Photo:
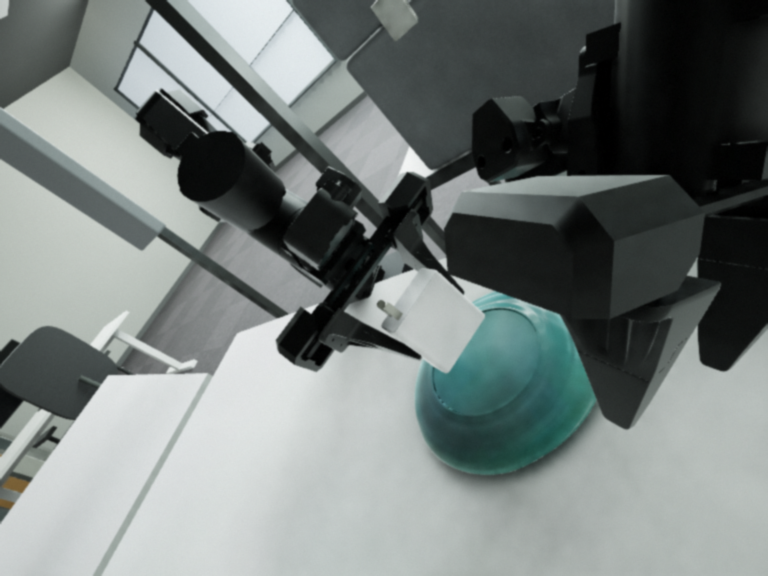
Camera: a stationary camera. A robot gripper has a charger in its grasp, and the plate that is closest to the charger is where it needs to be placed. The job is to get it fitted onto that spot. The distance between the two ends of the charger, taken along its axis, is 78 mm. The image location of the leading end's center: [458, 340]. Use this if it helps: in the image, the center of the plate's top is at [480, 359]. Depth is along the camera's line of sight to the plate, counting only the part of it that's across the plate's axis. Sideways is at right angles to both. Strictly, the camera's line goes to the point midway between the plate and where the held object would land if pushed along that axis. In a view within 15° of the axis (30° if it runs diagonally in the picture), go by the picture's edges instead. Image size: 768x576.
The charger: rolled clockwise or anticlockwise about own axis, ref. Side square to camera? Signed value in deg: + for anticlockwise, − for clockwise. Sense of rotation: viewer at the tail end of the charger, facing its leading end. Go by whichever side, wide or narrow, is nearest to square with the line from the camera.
11
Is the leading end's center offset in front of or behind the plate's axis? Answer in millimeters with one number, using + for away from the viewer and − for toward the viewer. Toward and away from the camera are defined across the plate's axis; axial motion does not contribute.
5.8
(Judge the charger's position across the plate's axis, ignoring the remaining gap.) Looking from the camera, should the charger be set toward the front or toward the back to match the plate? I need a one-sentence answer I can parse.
It should be set toward the front.
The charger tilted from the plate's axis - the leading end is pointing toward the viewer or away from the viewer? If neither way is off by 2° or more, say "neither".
Toward
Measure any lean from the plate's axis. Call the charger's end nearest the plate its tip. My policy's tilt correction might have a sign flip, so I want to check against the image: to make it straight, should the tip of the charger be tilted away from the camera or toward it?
The tip should be tilted away from the camera.
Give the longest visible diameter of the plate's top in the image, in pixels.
133
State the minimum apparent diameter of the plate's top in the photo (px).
100
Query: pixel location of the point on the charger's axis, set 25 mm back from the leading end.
[438, 324]
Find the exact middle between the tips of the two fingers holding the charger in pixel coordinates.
[443, 324]
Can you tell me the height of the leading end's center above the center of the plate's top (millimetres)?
27.8
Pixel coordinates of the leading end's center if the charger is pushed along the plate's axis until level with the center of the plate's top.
[476, 356]
